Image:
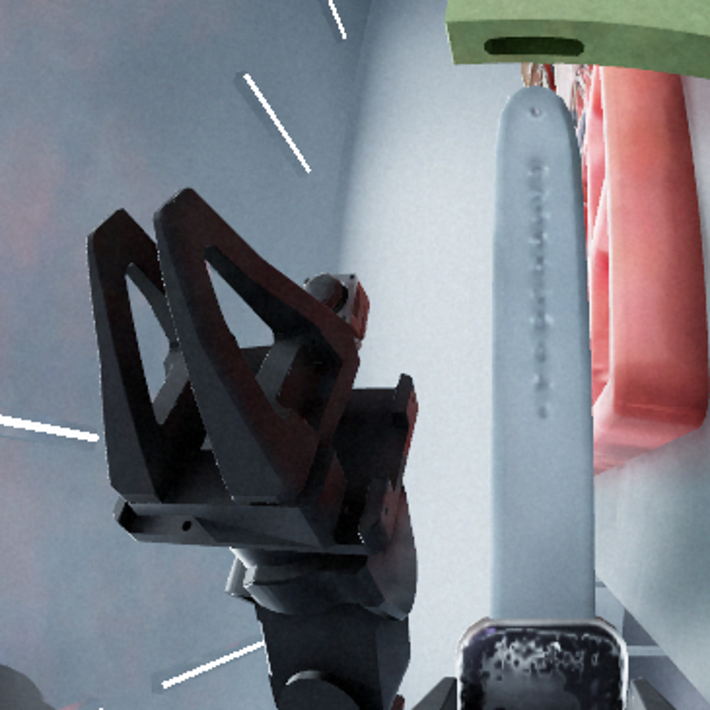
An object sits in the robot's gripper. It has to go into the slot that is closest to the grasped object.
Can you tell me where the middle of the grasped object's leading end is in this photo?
(535,88)
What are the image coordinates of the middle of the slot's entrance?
(534,45)
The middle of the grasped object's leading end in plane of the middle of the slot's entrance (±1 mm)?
no
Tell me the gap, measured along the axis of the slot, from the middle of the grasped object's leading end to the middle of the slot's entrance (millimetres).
5.7
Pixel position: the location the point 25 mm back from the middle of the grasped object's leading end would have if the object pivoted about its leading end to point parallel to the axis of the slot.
(534,156)
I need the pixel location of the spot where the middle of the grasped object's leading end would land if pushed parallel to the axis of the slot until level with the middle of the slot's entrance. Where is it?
(535,74)
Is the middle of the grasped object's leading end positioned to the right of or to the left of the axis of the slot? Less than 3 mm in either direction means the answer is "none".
none
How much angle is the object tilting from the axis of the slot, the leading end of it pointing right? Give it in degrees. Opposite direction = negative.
-2
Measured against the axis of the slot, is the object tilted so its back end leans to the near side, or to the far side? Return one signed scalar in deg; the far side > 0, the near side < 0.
-1
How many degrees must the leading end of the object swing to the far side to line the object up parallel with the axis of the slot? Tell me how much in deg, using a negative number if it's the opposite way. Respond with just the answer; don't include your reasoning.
-1
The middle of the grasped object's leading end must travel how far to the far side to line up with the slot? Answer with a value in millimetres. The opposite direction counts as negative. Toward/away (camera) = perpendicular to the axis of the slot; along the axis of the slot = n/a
-11.2
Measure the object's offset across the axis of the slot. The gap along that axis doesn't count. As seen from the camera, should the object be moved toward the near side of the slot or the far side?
near
